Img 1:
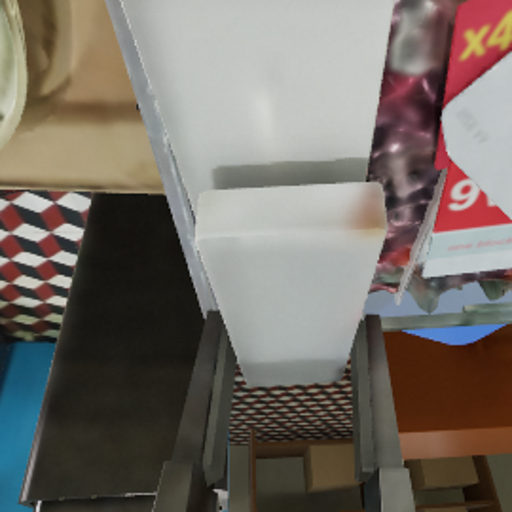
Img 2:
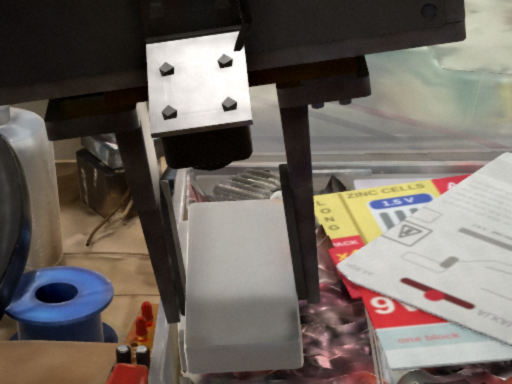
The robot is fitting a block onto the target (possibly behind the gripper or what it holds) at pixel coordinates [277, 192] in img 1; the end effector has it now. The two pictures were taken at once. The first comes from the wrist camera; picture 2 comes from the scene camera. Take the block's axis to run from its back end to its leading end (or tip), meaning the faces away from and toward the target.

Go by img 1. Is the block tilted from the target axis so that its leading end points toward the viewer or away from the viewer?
Toward
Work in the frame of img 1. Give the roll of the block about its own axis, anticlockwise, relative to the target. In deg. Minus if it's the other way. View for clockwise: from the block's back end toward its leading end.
-1
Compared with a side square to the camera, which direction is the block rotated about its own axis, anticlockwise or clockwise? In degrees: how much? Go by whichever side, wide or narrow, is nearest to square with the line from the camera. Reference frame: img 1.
Clockwise, 2°
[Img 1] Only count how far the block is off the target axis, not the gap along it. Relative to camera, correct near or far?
Near
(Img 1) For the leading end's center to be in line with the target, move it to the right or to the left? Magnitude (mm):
Left, 1.9 mm
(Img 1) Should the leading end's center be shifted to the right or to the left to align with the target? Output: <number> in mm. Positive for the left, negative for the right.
1.9
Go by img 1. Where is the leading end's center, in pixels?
(293, 301)
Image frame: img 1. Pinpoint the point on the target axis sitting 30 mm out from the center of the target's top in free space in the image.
(285, 301)
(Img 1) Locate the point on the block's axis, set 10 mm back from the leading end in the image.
(295, 333)
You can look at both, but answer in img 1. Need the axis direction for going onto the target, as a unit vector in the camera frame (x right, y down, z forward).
[-0.08, -0.88, 0.47]
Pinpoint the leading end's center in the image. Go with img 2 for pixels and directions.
(243, 292)
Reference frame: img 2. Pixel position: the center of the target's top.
(235, 272)
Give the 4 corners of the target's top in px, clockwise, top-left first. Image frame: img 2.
(176, 218), (288, 212), (304, 335), (174, 341)
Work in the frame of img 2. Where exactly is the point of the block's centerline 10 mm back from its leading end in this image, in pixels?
(242, 267)
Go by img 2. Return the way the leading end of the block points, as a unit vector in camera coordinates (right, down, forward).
[0.04, 0.86, 0.51]
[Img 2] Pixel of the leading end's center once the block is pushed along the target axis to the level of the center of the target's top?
(244, 317)
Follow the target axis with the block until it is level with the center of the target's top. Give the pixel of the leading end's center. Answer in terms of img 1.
(290, 273)
